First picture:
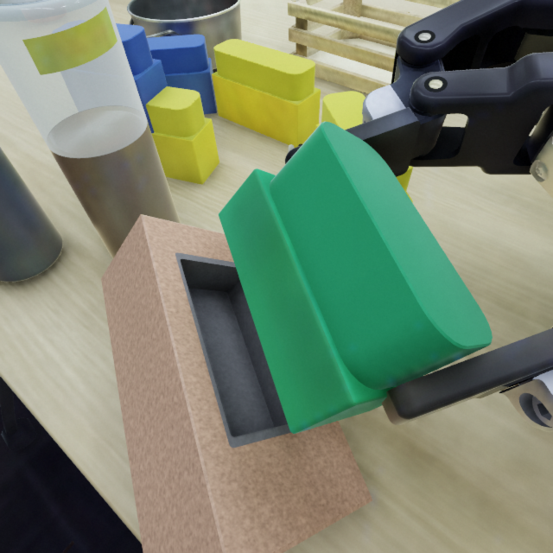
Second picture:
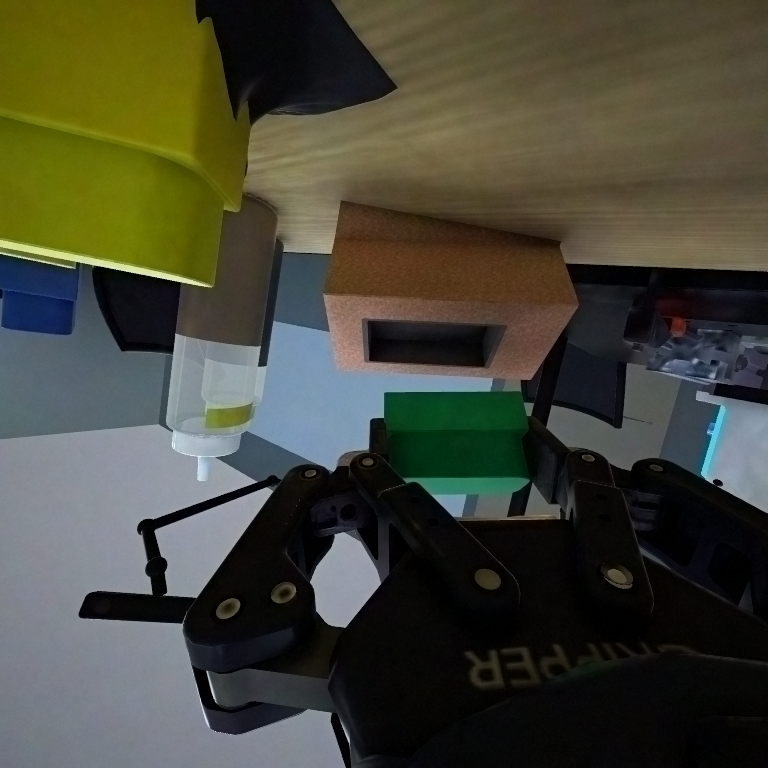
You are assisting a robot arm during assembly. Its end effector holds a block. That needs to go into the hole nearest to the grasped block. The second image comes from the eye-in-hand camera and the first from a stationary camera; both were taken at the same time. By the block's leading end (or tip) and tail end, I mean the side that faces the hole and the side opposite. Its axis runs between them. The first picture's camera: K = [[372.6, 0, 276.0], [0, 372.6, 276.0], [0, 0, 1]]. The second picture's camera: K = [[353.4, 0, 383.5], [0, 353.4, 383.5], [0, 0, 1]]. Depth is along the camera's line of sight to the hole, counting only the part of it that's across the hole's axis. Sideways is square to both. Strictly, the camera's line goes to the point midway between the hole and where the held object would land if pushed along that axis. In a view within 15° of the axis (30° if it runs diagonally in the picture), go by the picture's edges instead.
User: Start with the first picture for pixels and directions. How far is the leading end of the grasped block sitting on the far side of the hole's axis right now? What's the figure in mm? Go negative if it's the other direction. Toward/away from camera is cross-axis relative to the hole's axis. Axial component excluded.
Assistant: -12

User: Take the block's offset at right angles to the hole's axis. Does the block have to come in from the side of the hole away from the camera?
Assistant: No

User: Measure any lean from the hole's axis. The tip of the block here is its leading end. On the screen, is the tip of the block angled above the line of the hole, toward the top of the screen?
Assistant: Yes

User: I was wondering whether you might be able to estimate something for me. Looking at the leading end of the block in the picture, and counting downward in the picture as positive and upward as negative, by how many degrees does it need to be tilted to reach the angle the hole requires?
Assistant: +2°

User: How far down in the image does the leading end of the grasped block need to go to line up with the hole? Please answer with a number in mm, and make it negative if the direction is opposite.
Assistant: -4

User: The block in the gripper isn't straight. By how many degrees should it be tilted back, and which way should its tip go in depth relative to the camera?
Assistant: 4°, tip toward the camera

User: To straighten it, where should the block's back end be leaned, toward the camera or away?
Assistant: It should be leaned away from the camera.

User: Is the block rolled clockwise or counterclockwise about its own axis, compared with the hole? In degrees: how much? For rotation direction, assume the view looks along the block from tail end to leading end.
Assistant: 1 degree counterclockwise
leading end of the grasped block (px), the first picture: (292, 308)
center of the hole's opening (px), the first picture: (241, 336)
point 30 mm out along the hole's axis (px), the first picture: (295, 287)
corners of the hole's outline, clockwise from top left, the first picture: (179, 258), (248, 269), (308, 419), (231, 437)
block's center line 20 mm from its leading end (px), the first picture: (342, 269)
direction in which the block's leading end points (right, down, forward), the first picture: [-0.60, 0.54, 0.58]
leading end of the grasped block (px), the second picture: (447, 407)
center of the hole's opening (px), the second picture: (430, 345)
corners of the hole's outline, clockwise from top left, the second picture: (367, 320), (501, 326), (484, 367), (369, 361)
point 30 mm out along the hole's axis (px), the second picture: (431, 394)
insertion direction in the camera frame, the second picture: [0.06, -0.84, 0.54]
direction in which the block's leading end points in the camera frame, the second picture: [-0.01, -0.86, 0.51]
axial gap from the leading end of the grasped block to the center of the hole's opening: 32 mm
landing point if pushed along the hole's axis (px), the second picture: (445, 356)
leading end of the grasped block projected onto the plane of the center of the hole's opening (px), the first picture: (230, 361)

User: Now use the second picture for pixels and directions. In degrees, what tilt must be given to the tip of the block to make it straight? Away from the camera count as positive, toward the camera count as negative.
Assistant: +3°

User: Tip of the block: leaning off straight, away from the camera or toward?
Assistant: Toward
